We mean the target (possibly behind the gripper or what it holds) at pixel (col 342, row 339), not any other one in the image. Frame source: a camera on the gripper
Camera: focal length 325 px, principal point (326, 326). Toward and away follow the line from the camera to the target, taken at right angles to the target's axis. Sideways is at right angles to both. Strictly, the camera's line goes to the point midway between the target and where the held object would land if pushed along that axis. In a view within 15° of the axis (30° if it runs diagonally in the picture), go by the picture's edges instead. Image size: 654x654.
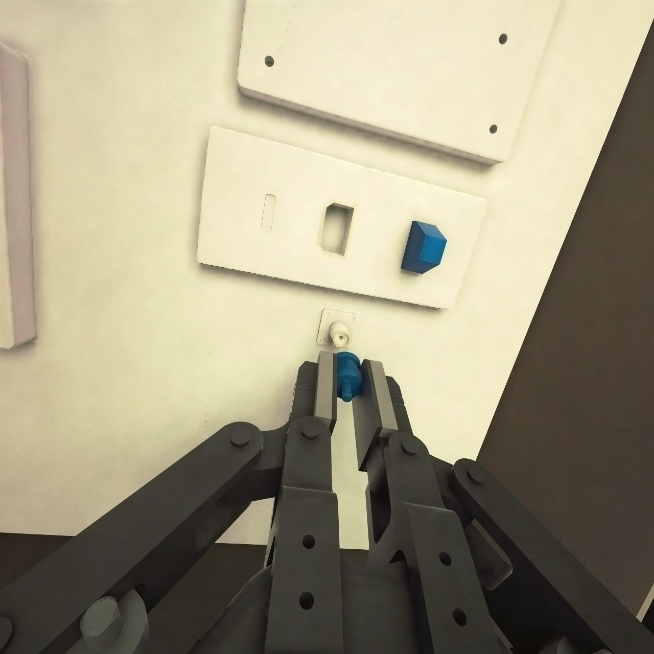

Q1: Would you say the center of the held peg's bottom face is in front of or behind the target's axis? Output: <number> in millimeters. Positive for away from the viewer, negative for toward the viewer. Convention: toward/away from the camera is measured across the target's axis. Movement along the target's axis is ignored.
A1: 9.0

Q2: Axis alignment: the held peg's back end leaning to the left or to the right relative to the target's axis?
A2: left

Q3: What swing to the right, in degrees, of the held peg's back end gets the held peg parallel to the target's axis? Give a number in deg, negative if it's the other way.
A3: 11

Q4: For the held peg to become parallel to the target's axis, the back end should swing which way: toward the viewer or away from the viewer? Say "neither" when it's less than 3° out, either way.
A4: toward

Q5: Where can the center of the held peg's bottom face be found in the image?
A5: (344, 363)

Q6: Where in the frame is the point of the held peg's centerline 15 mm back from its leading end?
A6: (345, 387)

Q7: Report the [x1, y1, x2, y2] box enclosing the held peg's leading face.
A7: [327, 350, 360, 376]

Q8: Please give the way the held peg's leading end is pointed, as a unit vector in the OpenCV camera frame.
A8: [0.00, -0.50, 0.86]

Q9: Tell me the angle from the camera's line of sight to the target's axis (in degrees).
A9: 22

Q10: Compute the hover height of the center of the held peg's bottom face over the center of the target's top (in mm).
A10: 4.4

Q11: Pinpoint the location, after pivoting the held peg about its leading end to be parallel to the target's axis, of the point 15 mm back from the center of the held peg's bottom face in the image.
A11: (350, 379)

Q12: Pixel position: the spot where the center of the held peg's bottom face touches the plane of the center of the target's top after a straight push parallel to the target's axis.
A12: (342, 359)
